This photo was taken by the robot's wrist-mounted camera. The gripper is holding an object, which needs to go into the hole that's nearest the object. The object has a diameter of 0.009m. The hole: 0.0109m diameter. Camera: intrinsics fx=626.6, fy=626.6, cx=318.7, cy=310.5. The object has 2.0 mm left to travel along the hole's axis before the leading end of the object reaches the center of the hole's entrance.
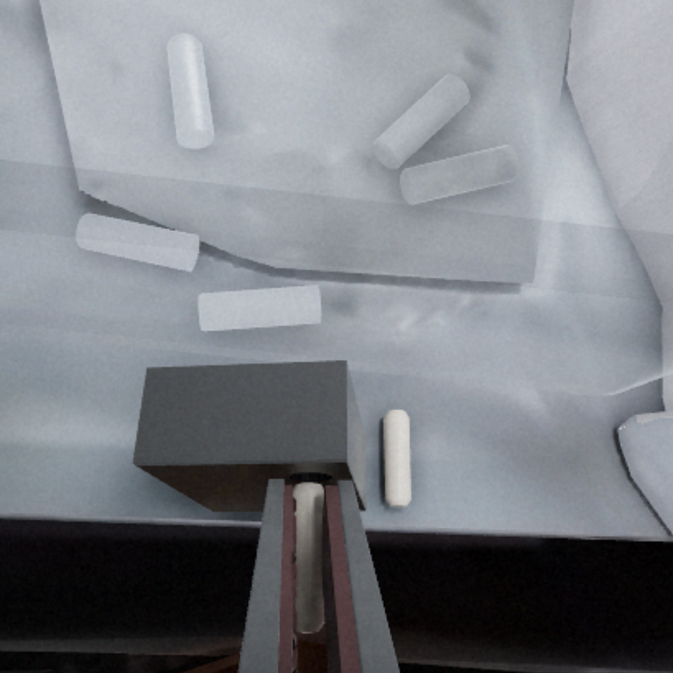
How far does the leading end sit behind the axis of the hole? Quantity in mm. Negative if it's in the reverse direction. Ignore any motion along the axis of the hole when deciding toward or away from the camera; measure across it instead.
-1.8
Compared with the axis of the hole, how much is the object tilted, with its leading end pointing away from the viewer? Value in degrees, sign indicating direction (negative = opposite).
+0.7
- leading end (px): [308, 483]
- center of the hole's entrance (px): [310, 477]
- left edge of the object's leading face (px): [292, 483]
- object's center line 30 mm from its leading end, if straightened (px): [305, 618]
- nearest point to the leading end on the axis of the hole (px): [310, 485]
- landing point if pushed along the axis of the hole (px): [308, 475]
